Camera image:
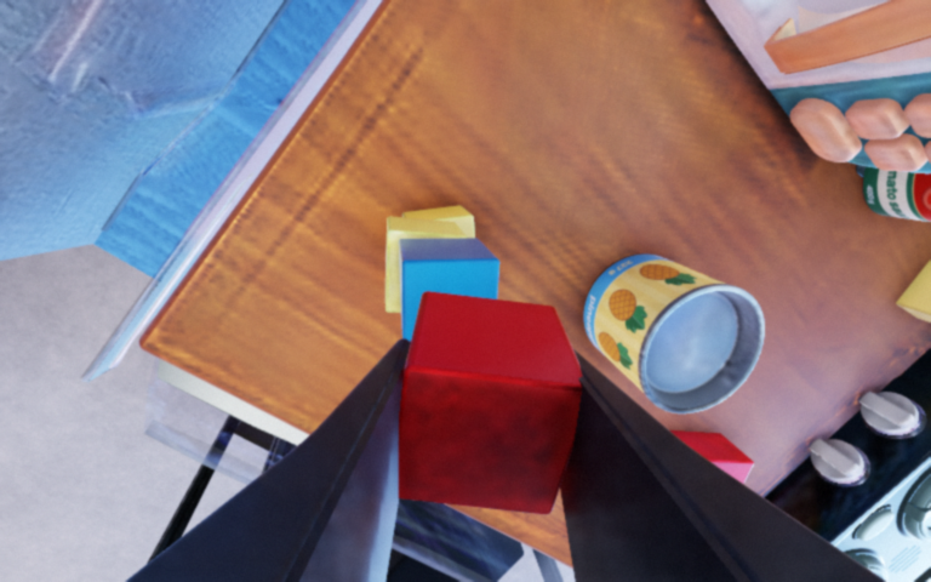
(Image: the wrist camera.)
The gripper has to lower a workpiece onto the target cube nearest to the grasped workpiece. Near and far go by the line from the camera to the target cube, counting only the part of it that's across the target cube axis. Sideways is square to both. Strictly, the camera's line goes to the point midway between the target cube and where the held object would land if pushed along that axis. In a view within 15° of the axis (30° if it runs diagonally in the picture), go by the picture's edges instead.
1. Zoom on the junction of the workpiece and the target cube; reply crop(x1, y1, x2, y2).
crop(310, 150, 660, 500)
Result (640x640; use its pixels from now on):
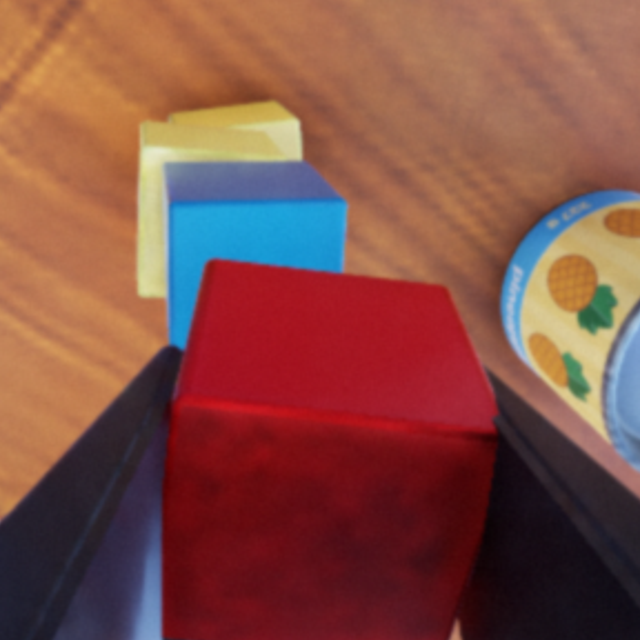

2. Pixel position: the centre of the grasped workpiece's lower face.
(310, 372)

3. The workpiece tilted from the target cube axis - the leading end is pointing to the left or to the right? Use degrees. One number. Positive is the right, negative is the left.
12

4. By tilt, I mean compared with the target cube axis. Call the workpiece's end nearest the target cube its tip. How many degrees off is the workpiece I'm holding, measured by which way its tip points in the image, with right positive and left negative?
12°

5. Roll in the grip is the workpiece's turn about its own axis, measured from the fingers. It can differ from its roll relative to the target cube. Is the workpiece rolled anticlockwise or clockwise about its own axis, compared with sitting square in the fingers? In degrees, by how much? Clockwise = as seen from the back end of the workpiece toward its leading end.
clockwise, 6°

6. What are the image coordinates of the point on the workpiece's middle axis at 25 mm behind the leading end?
(318, 515)

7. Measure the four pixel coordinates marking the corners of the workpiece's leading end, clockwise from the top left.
(205, 252), (453, 284), (403, 475), (183, 450)

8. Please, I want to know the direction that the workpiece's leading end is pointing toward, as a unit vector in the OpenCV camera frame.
[0.00, -0.42, 0.91]

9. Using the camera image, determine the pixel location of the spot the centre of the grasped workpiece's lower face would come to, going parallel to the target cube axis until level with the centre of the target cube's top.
(269, 283)

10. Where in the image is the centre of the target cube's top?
(258, 286)

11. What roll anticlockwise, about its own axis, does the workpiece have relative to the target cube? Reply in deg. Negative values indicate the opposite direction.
-6

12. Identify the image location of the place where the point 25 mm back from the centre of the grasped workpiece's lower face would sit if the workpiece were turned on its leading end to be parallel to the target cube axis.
(367, 496)
